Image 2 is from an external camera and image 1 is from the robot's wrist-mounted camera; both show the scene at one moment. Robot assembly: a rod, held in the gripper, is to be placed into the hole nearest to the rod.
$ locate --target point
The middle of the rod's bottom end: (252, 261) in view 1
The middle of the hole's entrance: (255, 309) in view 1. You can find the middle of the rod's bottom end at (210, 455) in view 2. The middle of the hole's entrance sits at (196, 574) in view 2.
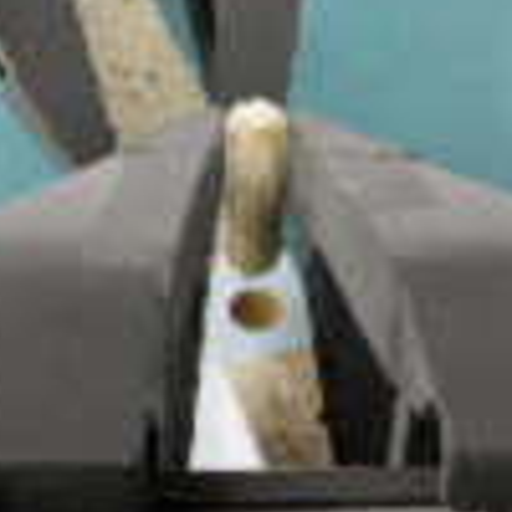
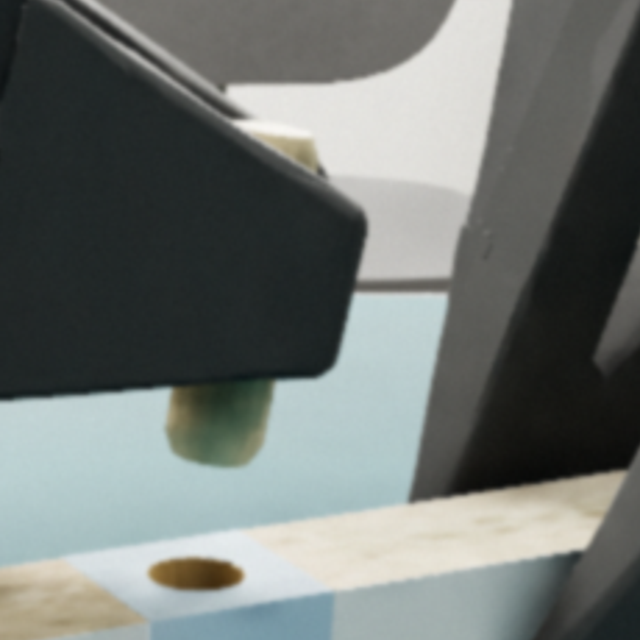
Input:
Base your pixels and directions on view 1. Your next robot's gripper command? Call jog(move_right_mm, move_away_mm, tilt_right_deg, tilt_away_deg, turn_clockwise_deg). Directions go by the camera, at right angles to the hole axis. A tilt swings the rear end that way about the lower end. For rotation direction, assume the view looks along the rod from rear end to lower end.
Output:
jog(0.6, -0.7, 0, -7, 0)
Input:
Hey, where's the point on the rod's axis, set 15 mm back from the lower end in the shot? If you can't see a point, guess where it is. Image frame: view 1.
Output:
(255, 175)
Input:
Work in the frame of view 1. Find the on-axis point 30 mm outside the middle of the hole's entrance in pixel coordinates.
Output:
(260, 159)
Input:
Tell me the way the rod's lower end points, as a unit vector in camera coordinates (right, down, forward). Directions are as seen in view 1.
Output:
[0.00, 0.76, 0.65]
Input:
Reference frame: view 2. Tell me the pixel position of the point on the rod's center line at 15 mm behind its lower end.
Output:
(245, 263)
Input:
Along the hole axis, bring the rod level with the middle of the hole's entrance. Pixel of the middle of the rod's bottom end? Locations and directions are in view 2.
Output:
(203, 571)
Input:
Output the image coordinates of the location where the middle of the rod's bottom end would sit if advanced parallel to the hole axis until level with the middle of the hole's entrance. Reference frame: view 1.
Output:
(251, 306)
